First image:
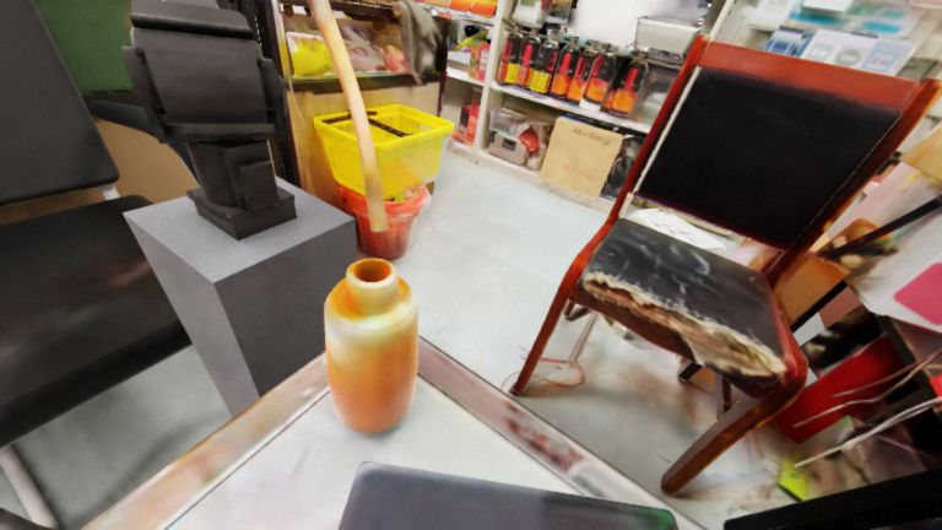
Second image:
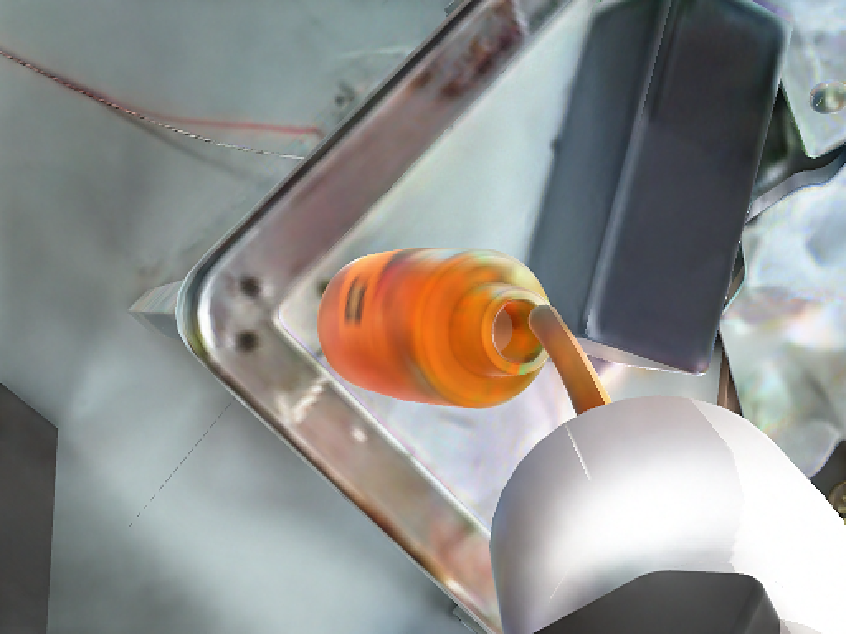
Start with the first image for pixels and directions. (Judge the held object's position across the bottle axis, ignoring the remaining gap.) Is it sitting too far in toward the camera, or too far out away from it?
Too far out away from it
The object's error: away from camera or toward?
Away from the camera.
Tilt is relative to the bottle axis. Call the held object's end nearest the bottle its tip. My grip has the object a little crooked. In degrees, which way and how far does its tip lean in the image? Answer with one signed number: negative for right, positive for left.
-14°
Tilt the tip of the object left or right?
Left
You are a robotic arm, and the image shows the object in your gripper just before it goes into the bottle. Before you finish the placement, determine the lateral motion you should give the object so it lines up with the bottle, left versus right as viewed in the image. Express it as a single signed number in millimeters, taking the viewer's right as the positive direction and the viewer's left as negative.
-3 mm
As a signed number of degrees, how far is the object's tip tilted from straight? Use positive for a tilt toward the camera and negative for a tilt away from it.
+22°
